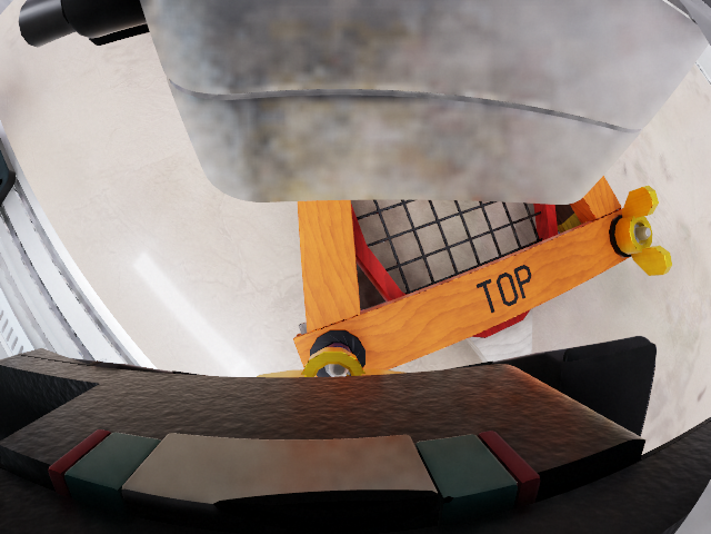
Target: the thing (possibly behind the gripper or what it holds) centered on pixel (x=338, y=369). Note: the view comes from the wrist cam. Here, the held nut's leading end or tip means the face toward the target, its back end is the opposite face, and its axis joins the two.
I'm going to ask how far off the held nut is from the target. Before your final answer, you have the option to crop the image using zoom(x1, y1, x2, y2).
zoom(290, 320, 410, 440)
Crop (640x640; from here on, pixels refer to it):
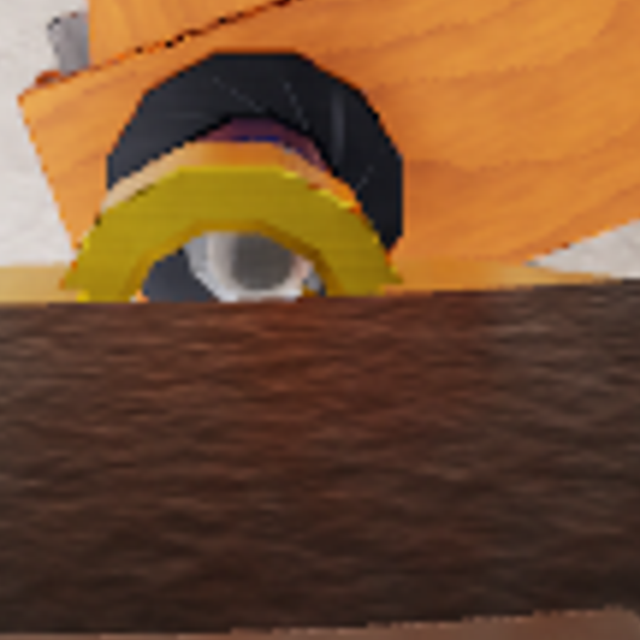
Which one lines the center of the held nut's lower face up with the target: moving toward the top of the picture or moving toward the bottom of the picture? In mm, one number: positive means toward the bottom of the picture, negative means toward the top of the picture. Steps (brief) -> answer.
Leading end at (231, 298), target at (260, 260)
Gap along the axis ≈ 10.1 mm
Pushed straight on, it lands at (231, 265)
Its miss has a component of 5.4 px toward the bottom of the picture
Scale that way ≈ 12.86 px/mm
Offset = 5.4 / 12.86 = 0.4 mm
=> -0.4
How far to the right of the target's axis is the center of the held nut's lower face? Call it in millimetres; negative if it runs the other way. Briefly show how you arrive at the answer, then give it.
Leading end at (231, 298), target at (260, 260)
Gap along the axis ≈ 10.1 mm
Pushed straight on, it lands at (231, 265)
Its miss has a component of 28.7 px to the left
Scale that way ≈ 13.39 px/mm
Offset = 28.7 / 13.39 = 2.1 mm
=> -2.1
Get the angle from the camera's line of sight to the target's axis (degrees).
13
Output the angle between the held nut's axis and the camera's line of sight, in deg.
10
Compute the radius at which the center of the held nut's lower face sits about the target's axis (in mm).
2.2
